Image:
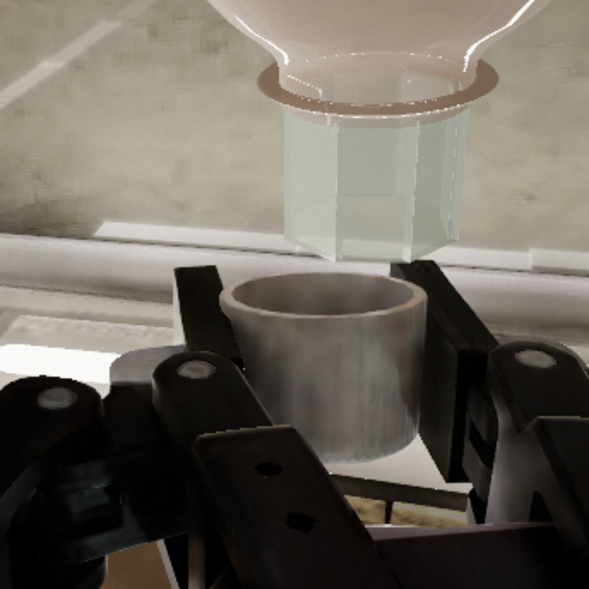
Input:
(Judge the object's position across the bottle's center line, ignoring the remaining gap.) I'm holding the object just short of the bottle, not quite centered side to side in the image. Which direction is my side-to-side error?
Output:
Leftward.
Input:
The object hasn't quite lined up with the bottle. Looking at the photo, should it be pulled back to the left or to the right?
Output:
It should be pulled back to the right.
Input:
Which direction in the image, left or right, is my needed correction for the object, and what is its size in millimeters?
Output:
Right, 6.7 mm
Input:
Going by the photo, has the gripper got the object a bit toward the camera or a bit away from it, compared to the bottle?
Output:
A bit toward the camera, 1.8 mm.
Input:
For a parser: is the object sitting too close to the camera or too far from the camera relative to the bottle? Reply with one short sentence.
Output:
It is too close to the camera.
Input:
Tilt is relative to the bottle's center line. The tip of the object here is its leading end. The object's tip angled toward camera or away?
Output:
away
